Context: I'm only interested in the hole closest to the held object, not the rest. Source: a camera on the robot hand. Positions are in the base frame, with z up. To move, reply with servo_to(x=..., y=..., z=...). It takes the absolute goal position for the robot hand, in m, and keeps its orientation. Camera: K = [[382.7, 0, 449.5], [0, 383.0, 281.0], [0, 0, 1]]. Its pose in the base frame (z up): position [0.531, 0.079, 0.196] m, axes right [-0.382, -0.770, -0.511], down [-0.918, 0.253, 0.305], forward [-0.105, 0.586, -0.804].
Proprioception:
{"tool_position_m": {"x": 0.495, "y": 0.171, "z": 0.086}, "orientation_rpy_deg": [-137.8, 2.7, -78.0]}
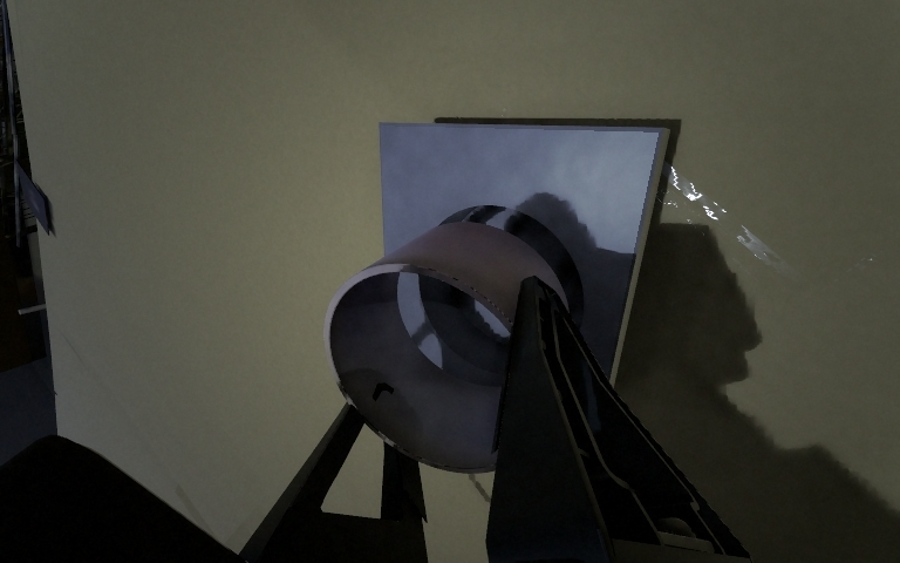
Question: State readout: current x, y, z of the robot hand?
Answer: {"x": 0.495, "y": 0.171, "z": 0.086}

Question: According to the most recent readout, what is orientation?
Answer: [-137.8, 2.7, -78.0]

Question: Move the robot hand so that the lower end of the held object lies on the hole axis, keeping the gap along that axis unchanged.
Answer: servo_to(x=0.497, y=0.167, z=0.086)
